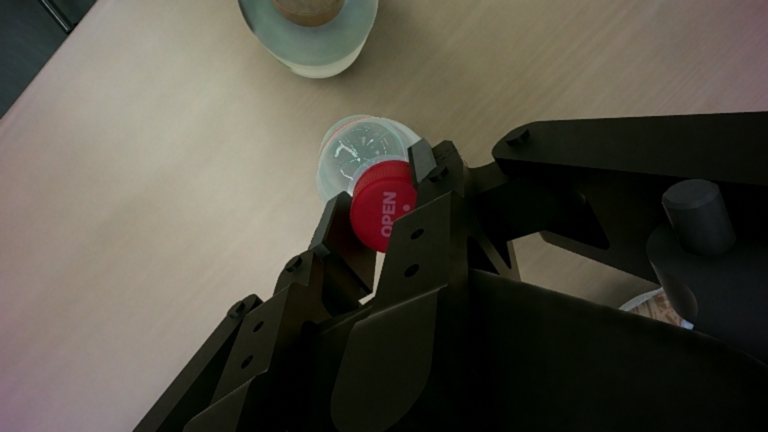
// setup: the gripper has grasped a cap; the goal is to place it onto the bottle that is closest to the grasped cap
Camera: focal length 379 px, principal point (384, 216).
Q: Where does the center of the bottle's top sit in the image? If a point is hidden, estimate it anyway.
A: (389, 197)
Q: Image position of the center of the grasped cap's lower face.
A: (394, 199)
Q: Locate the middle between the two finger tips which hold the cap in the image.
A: (391, 198)
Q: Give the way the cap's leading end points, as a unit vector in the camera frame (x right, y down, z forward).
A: [0.02, -0.46, 0.89]
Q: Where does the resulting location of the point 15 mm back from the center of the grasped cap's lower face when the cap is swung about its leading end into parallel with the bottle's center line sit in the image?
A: (401, 209)
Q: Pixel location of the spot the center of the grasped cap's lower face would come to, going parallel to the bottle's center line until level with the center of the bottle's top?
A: (389, 193)
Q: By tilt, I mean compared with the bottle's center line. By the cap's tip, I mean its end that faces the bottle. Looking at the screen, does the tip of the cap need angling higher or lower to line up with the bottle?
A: Lower
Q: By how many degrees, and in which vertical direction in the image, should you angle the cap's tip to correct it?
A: 12° down
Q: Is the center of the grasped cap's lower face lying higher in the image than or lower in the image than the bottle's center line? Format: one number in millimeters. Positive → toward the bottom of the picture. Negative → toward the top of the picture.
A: -1.6
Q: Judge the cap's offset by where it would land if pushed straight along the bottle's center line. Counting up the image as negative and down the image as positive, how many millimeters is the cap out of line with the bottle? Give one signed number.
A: -1.6 mm
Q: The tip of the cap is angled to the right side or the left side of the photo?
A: It is angled to the right side.
